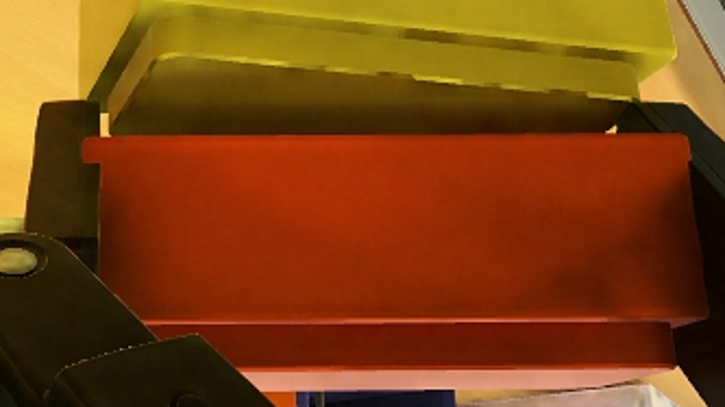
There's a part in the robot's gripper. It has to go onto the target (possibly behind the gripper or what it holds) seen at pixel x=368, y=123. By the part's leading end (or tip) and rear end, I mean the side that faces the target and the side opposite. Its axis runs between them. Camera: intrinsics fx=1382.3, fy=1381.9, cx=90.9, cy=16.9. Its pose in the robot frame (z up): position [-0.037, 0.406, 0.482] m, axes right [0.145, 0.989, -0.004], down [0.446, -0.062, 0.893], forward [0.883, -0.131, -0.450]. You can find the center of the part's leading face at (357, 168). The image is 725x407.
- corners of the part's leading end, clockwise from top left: (82, 135), (689, 131), (584, 195), (80, 198)
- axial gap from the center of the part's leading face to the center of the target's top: 6.2 mm
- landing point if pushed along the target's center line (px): (353, 118)
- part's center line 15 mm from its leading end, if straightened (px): (368, 296)
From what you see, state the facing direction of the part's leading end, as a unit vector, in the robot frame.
[-0.13, 0.01, -0.99]
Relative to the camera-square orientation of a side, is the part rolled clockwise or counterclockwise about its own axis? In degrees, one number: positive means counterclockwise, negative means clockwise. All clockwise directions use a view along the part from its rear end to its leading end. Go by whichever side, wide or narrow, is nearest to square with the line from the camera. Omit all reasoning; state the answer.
-12
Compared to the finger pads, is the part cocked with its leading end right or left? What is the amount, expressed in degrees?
1° left
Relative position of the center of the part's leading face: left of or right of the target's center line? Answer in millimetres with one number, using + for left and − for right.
1.7
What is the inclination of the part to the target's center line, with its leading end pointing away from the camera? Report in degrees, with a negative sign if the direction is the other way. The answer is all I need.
-7
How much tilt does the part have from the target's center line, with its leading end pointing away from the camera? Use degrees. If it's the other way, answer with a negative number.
-7
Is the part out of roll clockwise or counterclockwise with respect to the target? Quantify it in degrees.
12° counterclockwise
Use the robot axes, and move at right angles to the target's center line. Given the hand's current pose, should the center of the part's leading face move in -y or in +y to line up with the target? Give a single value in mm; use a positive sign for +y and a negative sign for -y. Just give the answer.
1.8
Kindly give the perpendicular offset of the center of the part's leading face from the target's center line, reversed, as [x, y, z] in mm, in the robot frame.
[1.7, 1.8, 0.0]
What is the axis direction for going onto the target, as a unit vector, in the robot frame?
[0.00, 0.00, -1.00]
